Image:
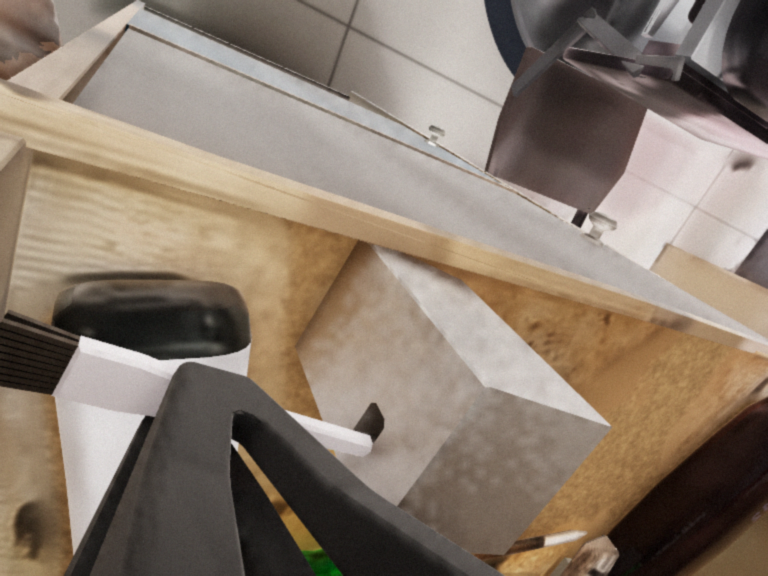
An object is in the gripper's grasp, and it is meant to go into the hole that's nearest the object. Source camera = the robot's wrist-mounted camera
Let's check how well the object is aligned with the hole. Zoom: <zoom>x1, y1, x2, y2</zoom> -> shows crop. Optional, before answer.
<zoom>280, 370, 460, 550</zoom>
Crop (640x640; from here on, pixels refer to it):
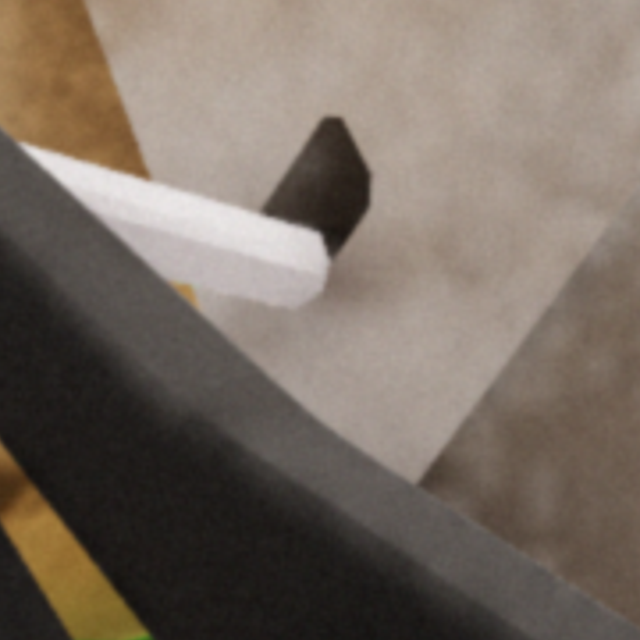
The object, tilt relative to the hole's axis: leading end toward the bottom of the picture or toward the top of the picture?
down
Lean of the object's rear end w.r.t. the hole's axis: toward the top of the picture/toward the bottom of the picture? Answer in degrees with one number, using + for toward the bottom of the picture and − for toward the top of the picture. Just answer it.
-3
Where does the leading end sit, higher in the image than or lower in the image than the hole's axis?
lower
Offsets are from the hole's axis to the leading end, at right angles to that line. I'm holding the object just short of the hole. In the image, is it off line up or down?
down
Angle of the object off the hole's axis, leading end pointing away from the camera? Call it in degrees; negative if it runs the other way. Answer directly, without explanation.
0
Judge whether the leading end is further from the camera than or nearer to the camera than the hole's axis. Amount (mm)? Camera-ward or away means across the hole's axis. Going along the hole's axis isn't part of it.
nearer, 2 mm
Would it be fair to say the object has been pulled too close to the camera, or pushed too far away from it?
pulled
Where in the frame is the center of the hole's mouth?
(313, 209)
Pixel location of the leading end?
(317, 274)
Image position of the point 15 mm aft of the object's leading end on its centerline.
(120, 222)
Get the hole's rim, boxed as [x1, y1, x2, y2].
[250, 101, 380, 320]
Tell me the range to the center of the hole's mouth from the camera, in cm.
12.3 cm
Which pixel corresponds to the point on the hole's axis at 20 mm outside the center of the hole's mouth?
(45, 150)
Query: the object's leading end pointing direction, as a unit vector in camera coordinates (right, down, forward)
[0.77, 0.37, 0.52]
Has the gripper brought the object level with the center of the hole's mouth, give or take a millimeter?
yes
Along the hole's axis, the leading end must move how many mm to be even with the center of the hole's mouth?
0 mm
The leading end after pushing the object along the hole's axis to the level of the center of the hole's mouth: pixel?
(318, 274)
